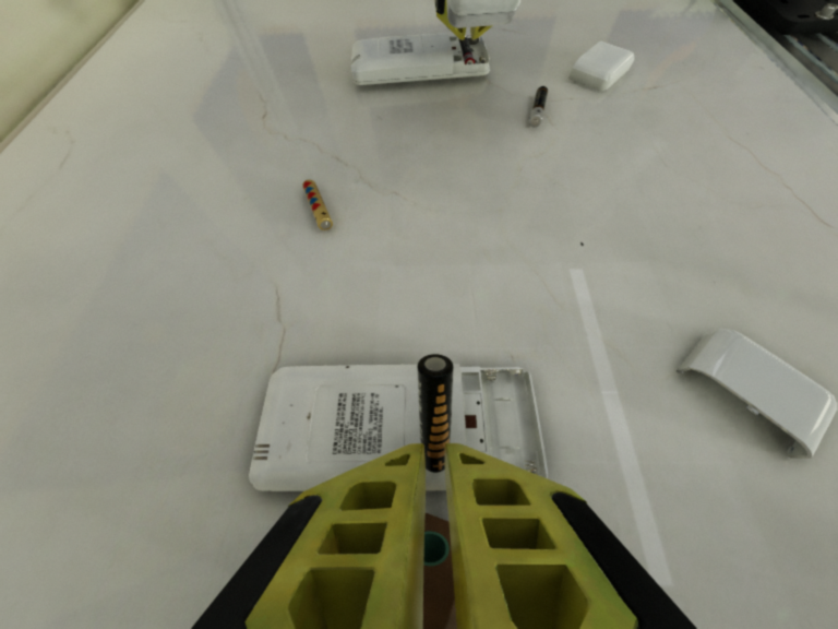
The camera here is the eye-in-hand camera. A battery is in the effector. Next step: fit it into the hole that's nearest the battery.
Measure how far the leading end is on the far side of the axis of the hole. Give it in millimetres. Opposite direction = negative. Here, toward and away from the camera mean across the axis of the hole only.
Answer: 4.8

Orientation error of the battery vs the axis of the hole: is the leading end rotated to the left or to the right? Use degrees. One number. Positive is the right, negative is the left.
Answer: 0

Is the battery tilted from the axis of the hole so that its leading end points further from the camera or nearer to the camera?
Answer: Further

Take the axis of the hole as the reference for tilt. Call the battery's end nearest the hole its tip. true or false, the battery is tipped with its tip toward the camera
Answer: false

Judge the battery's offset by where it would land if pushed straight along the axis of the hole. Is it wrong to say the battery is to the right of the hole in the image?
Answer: No

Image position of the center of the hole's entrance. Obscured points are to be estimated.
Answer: (430, 547)

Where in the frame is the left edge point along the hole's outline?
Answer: (414, 547)

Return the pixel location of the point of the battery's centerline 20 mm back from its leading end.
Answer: (435, 423)

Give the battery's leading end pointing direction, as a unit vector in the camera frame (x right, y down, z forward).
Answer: [0.03, 0.87, 0.50]

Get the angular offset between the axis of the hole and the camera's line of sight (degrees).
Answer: 44

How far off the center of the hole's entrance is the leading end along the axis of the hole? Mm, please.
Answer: 29.2 mm

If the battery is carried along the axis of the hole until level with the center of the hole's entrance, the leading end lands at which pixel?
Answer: (436, 535)

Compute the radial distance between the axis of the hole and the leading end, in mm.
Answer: 5.3
